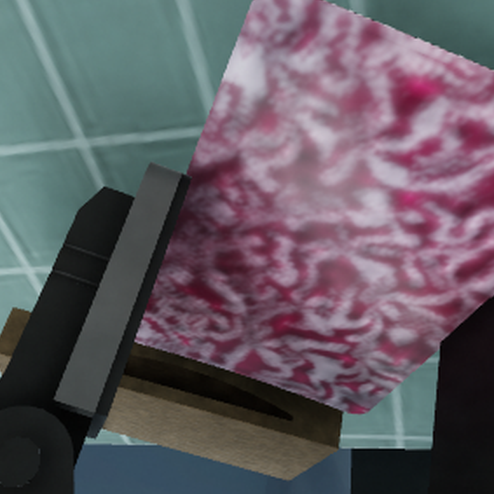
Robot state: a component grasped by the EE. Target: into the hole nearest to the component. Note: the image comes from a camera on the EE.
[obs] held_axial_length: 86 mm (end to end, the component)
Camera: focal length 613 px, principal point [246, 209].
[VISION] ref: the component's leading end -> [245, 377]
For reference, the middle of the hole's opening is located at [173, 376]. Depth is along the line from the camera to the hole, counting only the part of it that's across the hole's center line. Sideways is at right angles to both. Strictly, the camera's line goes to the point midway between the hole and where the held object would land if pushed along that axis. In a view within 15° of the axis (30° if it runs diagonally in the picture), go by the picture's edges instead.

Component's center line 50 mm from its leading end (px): [345, 239]
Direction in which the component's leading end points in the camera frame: [-0.33, 0.64, 0.69]
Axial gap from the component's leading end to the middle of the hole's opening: 15 mm
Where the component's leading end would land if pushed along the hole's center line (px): [233, 395]
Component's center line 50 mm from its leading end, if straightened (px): [309, 279]
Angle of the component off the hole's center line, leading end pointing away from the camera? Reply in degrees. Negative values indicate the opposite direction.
-12
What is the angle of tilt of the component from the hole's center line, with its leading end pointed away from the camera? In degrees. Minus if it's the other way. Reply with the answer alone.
-12
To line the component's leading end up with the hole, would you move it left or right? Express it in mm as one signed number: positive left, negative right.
15
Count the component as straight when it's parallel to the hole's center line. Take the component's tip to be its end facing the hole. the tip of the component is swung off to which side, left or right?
left
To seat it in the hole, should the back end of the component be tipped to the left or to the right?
left
